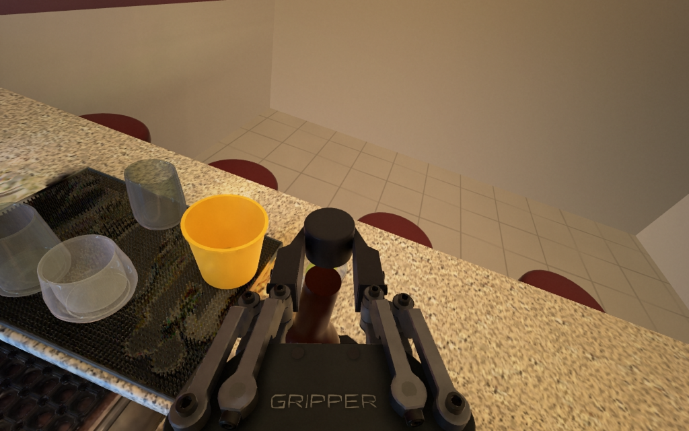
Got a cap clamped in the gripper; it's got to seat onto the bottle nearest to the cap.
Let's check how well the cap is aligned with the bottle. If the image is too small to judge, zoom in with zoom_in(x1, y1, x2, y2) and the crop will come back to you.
zoom_in(270, 200, 400, 330)
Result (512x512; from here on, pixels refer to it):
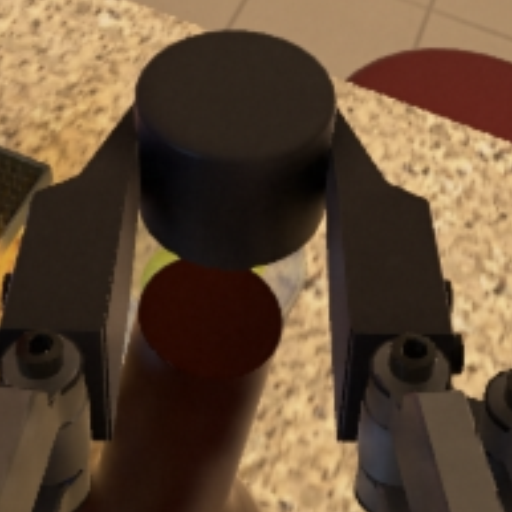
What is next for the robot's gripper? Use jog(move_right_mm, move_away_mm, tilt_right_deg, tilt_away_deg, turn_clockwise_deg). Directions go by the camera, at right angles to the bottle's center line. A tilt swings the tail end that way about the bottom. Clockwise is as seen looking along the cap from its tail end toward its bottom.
jog(2.1, 4.3, 10, -2, 0)
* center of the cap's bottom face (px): [232, 197]
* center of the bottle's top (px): [212, 312]
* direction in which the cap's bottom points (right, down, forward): [-0.06, 0.78, 0.62]
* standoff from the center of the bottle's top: 37.3 mm
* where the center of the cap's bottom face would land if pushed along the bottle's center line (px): [196, 327]
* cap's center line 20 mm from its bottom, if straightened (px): [255, 113]
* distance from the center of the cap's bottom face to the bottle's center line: 4.7 mm
